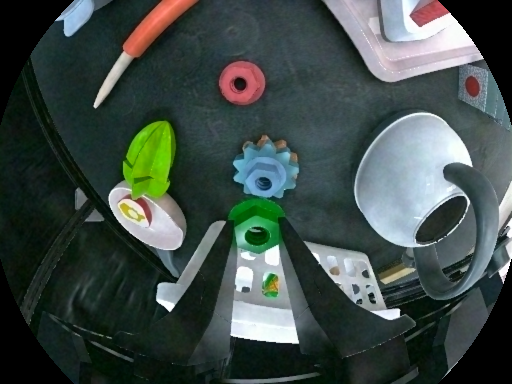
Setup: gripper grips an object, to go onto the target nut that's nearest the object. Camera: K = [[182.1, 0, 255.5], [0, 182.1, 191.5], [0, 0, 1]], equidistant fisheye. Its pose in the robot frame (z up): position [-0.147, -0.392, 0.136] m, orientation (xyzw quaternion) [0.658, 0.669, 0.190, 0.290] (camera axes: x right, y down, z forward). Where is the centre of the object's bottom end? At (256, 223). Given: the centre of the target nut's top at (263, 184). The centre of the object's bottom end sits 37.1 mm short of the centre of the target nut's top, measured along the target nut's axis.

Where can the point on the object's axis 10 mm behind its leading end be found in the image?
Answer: (257, 233)
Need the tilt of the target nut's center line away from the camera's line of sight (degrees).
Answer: 38°
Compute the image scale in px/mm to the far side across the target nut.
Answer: 1.1
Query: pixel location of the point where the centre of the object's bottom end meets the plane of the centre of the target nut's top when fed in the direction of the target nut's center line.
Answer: (263, 184)
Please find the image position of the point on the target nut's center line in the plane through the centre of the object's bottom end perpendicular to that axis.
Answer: (256, 222)
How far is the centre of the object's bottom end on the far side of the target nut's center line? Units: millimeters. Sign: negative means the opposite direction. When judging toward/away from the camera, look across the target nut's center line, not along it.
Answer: 0
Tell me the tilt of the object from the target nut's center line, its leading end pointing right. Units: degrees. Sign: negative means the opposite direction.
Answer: -8
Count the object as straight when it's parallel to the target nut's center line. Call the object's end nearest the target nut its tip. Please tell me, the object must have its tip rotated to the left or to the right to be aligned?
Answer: To the right.
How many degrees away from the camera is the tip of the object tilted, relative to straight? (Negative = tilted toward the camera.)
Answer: 15°
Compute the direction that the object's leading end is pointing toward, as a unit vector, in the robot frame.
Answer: [0.24, -0.17, -0.96]
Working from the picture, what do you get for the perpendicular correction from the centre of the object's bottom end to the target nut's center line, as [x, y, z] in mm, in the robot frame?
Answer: [-0.5, -0.2, 0.0]
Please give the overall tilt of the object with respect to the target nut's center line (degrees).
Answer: 17°
